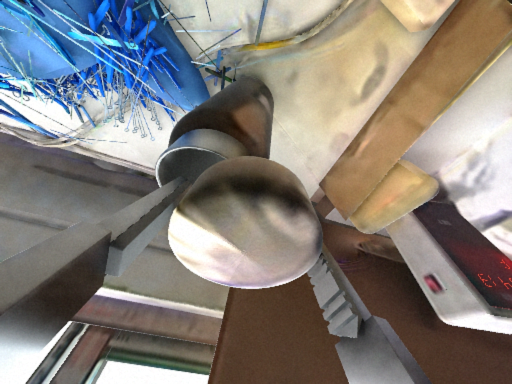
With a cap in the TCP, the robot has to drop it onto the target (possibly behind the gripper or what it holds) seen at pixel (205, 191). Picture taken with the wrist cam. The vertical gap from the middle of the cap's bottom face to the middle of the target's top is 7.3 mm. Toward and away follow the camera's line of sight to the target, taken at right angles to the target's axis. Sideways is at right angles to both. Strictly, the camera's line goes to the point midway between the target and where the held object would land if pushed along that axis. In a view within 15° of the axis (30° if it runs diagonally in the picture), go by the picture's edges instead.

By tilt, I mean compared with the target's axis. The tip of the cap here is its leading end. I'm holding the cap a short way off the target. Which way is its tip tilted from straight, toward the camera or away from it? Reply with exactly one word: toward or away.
away
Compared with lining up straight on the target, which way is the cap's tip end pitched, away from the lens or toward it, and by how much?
Away from the lens, 10°
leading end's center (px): [249, 212]
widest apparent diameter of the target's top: 105 px
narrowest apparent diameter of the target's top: 68 px
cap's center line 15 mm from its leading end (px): [247, 231]
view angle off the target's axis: 48°
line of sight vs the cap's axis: 41°
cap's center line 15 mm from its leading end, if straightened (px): [245, 234]
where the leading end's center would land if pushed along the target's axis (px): [251, 203]
